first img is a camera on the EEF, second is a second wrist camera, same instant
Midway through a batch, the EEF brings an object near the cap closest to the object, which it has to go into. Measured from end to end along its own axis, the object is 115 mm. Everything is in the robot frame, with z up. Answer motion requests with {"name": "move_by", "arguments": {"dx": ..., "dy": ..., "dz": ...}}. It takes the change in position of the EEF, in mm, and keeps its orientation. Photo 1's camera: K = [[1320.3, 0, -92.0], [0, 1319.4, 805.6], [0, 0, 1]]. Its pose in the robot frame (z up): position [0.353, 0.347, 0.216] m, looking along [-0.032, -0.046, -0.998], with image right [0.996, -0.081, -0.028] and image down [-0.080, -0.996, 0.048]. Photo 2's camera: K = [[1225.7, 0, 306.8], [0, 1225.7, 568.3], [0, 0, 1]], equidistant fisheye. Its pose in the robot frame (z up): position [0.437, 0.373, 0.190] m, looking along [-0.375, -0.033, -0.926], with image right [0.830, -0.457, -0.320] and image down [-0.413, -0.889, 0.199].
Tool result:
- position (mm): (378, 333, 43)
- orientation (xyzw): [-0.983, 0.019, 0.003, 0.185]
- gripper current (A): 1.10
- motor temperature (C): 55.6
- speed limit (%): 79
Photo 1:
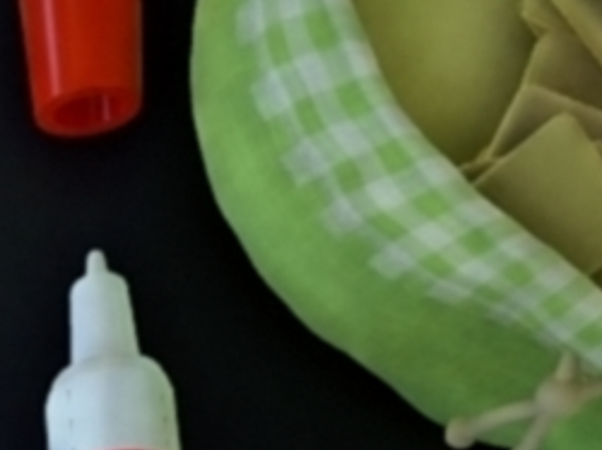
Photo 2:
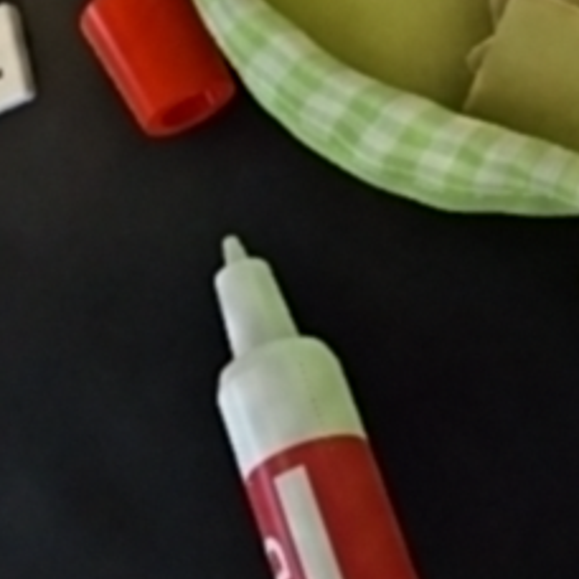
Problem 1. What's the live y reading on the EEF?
333 mm
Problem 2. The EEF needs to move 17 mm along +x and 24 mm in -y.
{"name": "move_by", "arguments": {"dx": 17, "dy": -24, "dz": 0}}
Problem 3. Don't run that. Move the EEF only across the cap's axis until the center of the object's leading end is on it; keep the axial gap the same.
{"name": "move_by", "arguments": {"dx": 2, "dy": 0, "dz": -9}}
